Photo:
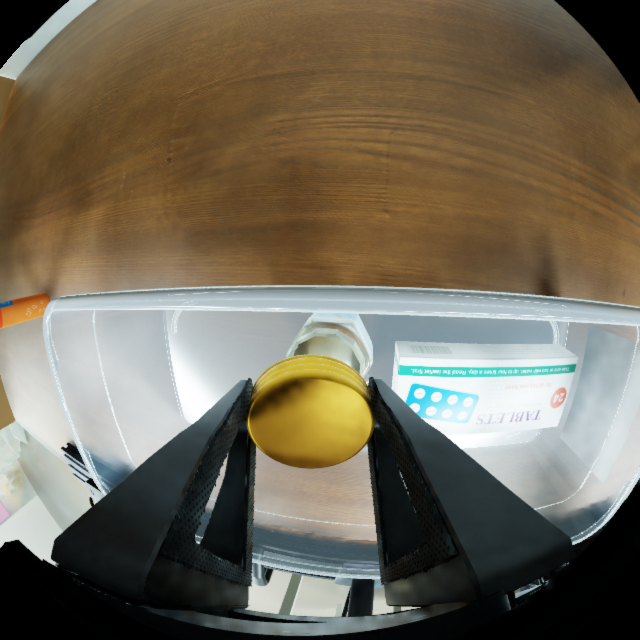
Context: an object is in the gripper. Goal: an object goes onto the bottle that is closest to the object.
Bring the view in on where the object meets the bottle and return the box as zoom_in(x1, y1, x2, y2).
zoom_in(230, 300, 420, 490)
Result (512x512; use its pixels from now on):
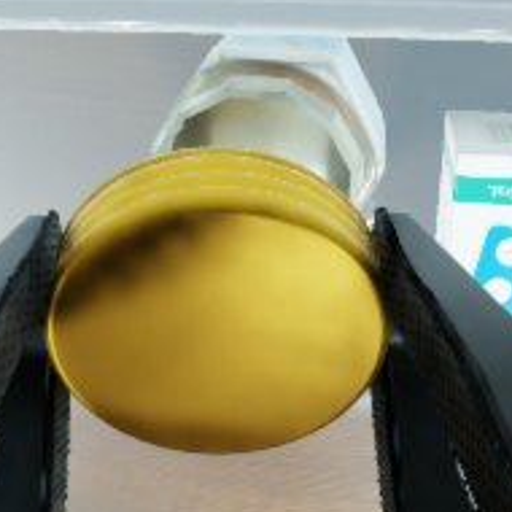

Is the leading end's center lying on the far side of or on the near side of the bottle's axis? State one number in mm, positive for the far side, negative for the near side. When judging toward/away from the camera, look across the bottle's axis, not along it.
-0.3

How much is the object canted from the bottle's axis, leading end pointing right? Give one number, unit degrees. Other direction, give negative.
-13

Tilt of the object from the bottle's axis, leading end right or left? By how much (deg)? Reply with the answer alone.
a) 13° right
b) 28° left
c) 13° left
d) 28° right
c
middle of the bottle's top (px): [253, 190]
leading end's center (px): [217, 288]
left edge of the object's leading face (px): [58, 246]
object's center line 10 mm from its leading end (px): [217, 341]
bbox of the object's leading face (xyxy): [55, 145, 379, 399]
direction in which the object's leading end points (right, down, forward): [-0.03, -0.35, 0.94]
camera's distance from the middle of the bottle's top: 12.5 cm
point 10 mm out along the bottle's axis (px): [244, 215]
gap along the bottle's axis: 32.8 mm
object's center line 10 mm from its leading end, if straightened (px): [200, 331]
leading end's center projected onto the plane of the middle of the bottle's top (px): [256, 189]
